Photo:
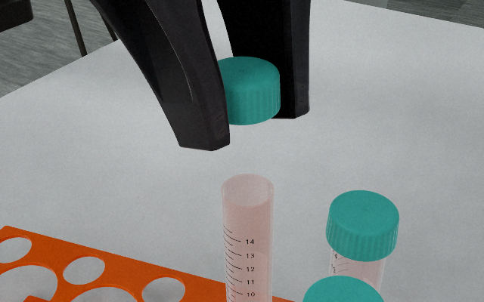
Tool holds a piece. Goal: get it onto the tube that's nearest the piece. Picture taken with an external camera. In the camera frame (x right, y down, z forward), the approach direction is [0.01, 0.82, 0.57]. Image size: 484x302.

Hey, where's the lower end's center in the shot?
(241, 105)
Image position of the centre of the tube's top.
(247, 189)
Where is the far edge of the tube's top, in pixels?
(247, 173)
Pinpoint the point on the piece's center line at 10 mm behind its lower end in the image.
(241, 73)
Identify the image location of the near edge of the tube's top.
(247, 207)
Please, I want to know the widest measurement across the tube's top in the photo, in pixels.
54 px
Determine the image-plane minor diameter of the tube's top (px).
34 px
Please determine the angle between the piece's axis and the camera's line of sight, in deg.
60.4°
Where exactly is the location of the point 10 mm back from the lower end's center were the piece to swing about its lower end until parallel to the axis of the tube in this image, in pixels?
(241, 73)
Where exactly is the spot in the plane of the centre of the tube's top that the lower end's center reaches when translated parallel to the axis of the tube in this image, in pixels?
(242, 191)
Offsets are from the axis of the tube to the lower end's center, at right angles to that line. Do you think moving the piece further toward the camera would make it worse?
Yes
